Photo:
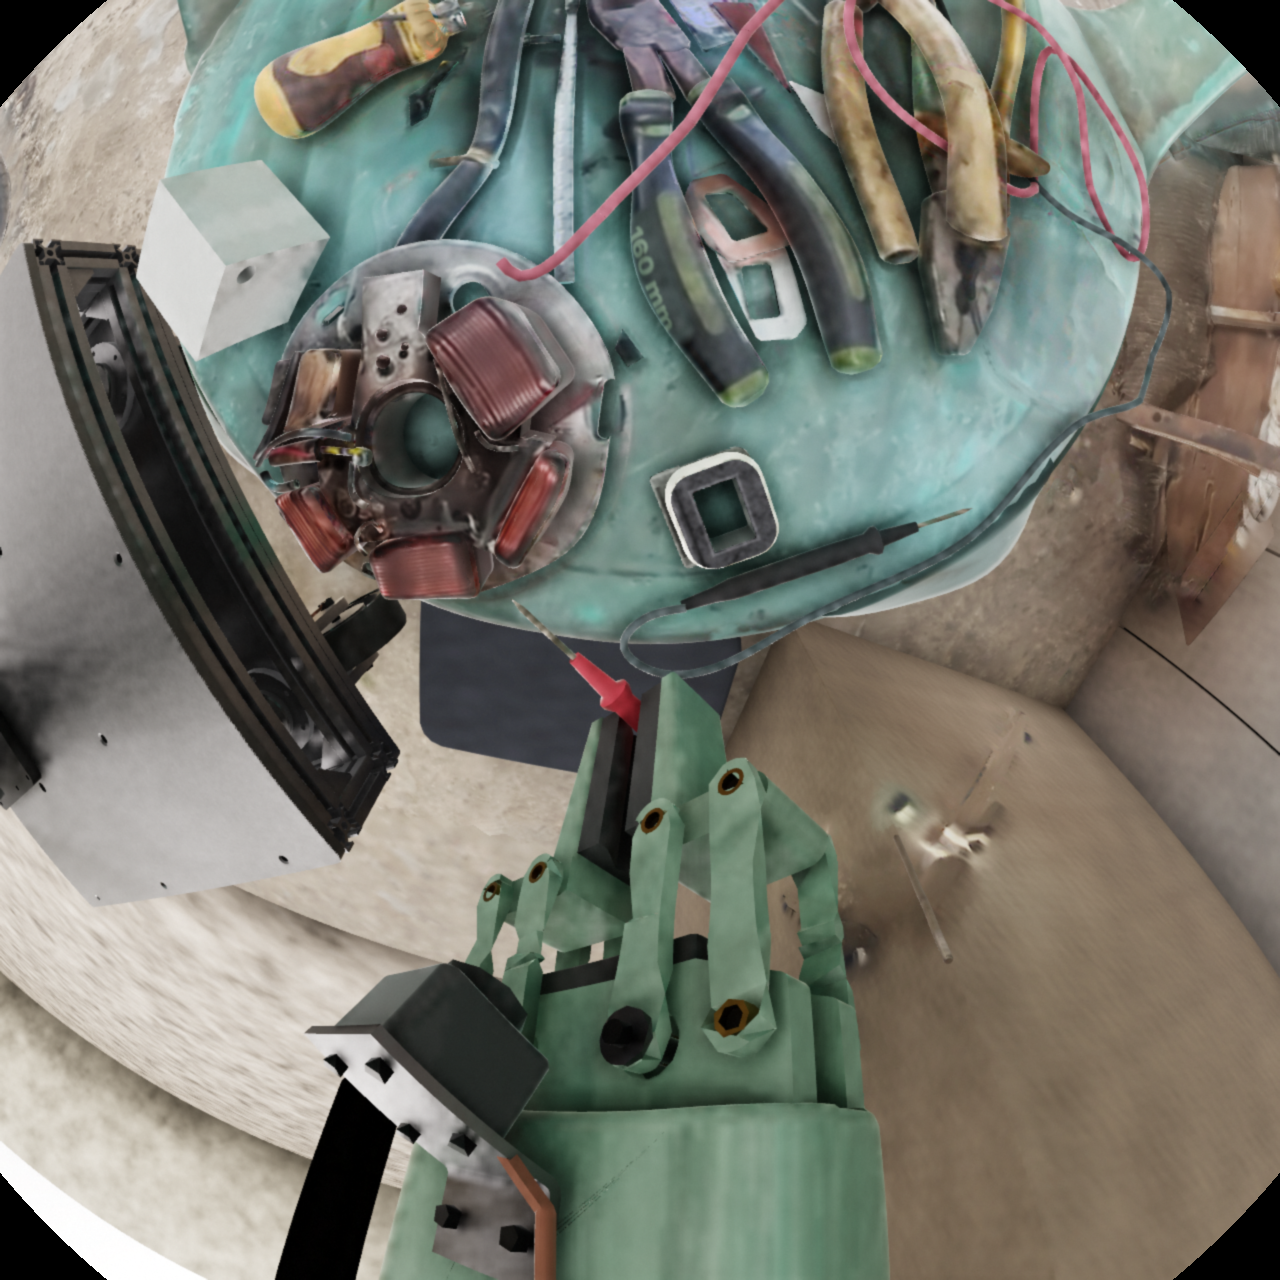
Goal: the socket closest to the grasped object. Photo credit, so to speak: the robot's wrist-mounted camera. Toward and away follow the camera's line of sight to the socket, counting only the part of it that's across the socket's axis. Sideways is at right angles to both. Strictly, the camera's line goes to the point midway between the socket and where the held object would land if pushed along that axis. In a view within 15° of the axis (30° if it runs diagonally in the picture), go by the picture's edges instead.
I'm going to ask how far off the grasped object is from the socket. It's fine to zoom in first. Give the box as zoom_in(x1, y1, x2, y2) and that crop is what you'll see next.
zoom_in(90, 230, 710, 850)
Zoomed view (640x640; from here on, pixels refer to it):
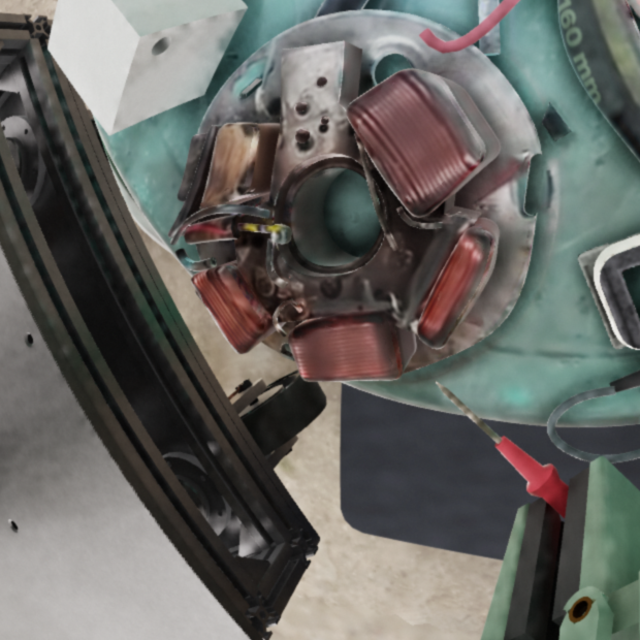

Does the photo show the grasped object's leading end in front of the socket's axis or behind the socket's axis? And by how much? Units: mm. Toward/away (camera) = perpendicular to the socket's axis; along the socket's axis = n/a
In front, 6.9 mm

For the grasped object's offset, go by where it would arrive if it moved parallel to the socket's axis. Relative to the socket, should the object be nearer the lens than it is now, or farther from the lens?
Farther

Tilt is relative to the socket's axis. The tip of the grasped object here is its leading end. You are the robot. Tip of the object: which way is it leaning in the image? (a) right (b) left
b

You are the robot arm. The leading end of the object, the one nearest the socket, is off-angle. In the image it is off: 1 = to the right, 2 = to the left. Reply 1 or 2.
2
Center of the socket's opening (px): (161, 46)
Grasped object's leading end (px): (434, 380)
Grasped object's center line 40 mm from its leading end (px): (541, 478)
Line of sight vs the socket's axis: 57°
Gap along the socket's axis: 126.5 mm
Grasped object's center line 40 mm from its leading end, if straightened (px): (532, 487)
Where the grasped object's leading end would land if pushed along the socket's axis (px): (147, 42)
